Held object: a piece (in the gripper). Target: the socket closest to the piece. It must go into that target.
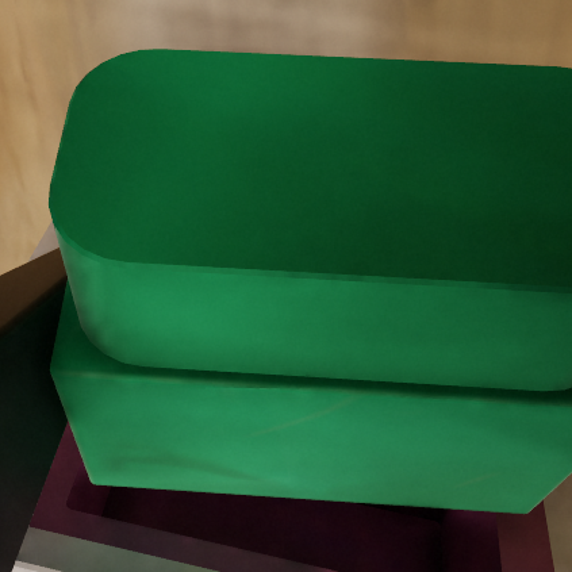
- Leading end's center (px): [306, 395]
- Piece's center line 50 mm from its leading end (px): [351, 205]

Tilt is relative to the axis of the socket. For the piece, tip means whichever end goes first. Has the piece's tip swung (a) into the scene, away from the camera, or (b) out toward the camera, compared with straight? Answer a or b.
a

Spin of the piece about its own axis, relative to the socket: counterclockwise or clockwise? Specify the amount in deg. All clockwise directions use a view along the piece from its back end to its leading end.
Counterclockwise, 8°

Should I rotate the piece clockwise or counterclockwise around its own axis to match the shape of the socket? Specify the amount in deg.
Clockwise, 8°
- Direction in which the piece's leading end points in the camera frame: [0.00, 0.61, 0.79]
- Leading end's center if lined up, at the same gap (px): [305, 396]
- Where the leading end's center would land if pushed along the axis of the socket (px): [291, 459]
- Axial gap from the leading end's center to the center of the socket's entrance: 16.2 mm
